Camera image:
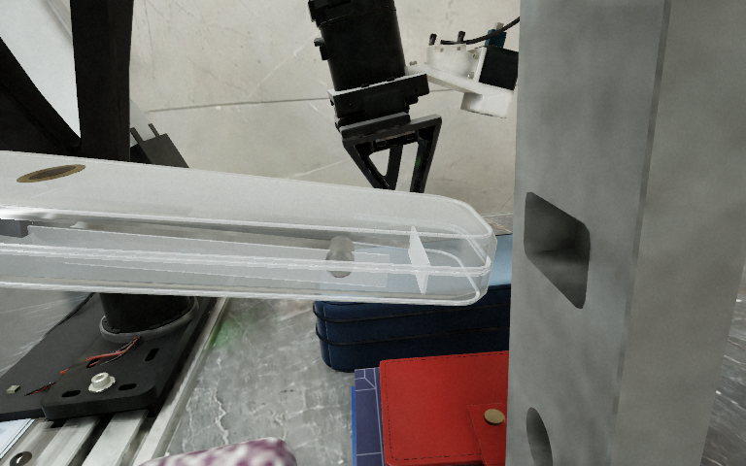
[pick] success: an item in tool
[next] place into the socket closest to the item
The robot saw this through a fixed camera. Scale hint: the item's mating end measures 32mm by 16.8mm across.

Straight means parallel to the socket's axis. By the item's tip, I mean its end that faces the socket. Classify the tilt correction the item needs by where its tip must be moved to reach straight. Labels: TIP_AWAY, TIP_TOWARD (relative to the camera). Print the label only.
TIP_TOWARD
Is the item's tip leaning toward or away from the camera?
It's leaning away from the camera.
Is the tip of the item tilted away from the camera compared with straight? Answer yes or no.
yes
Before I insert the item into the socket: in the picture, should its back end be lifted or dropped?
Dropped
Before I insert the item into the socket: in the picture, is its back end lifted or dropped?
Lifted
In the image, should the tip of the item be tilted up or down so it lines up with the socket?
up
